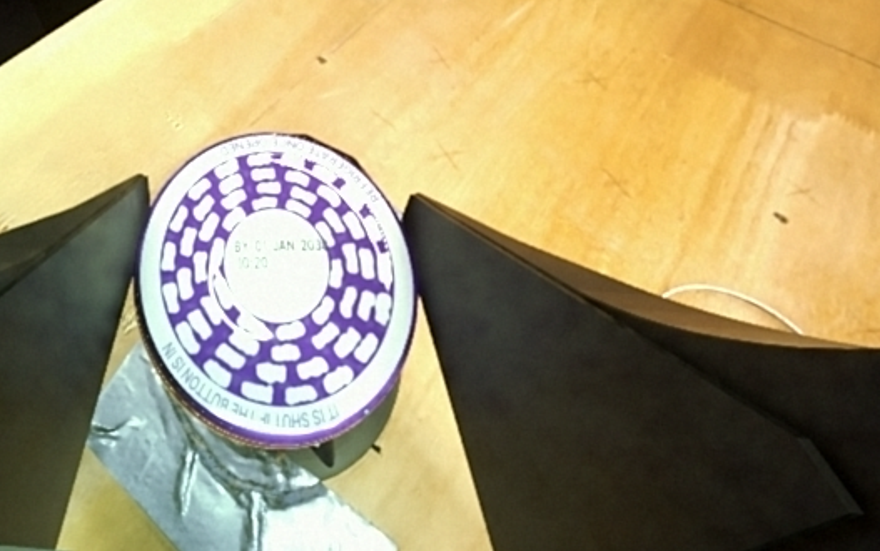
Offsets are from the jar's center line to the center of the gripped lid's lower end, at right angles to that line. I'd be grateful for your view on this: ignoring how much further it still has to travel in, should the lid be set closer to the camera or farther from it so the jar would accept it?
farther

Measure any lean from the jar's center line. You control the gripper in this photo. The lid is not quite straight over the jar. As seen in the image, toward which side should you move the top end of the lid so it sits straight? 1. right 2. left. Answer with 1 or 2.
2

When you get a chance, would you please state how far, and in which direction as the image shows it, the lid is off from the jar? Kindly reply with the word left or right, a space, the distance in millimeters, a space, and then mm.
left 2.6 mm

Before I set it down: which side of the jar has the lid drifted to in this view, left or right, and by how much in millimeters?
Left, 2.6 millimeters
